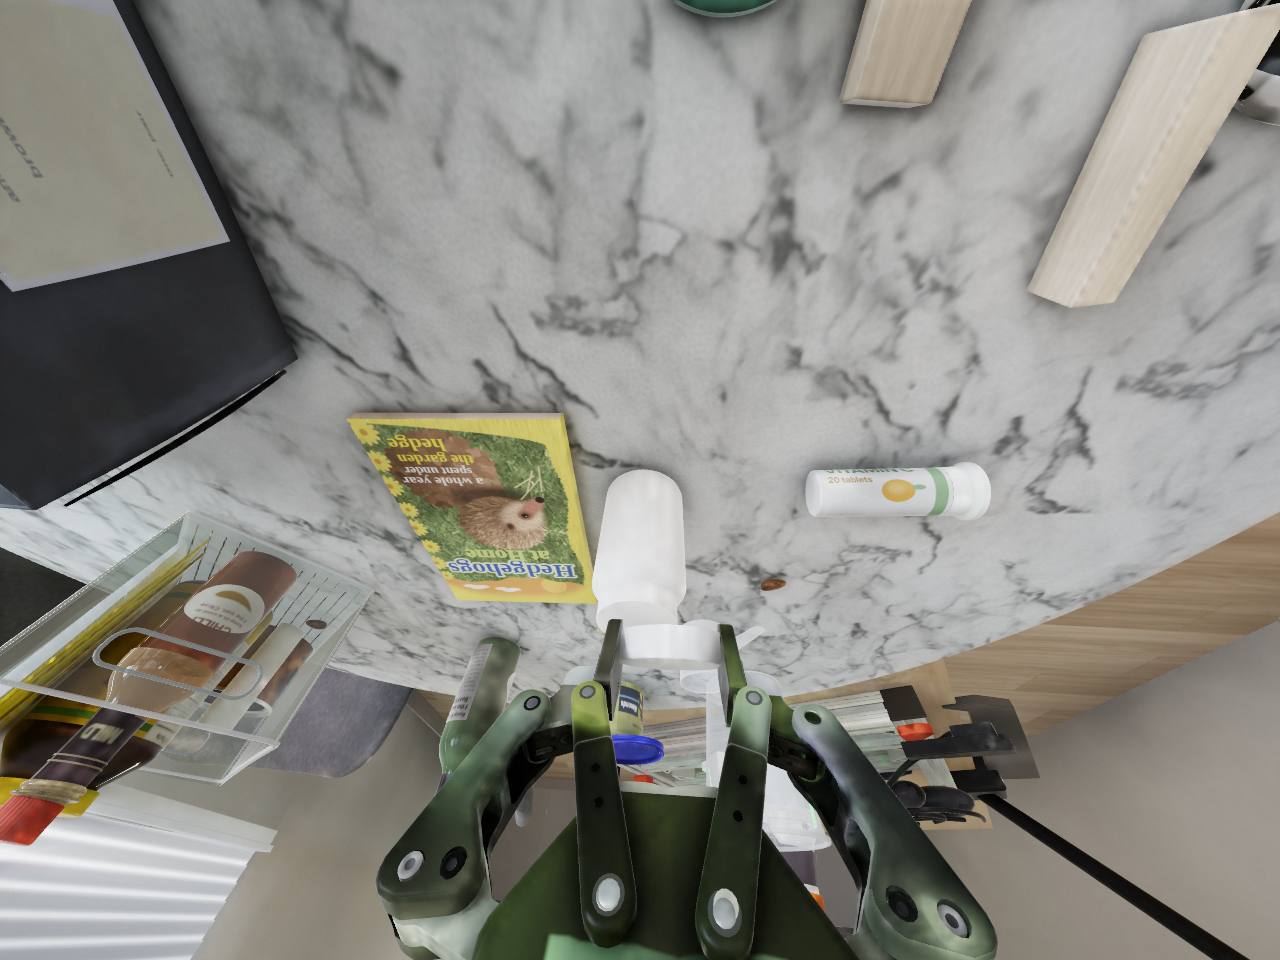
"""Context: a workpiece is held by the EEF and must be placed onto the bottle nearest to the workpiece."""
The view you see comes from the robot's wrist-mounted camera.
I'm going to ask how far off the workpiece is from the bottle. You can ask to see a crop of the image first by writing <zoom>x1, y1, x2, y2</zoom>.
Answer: <zoom>540, 510, 800, 770</zoom>
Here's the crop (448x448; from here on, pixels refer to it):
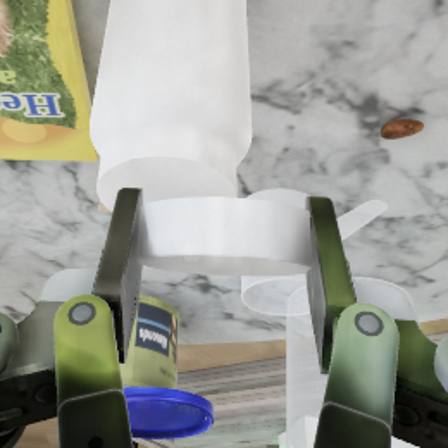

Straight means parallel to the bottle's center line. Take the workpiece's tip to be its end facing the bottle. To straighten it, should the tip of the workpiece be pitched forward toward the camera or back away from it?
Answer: The tip should be pitched back away from the camera.

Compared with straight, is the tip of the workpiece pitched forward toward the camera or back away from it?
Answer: The tip is pitched forward toward the camera.

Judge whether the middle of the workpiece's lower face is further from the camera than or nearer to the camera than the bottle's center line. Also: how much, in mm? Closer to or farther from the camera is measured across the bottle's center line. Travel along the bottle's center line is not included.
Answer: Nearer, 8.6 mm

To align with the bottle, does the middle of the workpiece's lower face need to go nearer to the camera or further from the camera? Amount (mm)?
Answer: Further, 8.6 mm

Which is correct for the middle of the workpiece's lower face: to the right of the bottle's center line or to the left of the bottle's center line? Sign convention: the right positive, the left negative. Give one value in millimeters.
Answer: 16.6

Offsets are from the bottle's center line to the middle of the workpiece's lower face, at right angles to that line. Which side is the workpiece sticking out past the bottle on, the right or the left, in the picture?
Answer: right

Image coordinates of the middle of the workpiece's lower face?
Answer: (225, 214)

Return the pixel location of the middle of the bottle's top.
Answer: (166, 195)

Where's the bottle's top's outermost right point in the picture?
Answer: (237, 198)

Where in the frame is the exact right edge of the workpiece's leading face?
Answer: (312, 218)

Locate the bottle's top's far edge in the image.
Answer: (167, 229)

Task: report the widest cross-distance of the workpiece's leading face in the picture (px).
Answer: 175 px

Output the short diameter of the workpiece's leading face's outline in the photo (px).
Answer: 31 px

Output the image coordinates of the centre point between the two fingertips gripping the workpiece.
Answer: (224, 213)

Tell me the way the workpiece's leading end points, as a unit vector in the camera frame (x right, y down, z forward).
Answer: [0.05, -0.85, 0.52]

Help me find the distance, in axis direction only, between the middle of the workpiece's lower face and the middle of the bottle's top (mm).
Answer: 9.5 mm

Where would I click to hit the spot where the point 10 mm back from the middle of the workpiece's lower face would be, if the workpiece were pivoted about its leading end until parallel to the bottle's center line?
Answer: (225, 251)

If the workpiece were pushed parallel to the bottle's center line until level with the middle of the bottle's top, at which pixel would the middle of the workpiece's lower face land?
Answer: (224, 182)
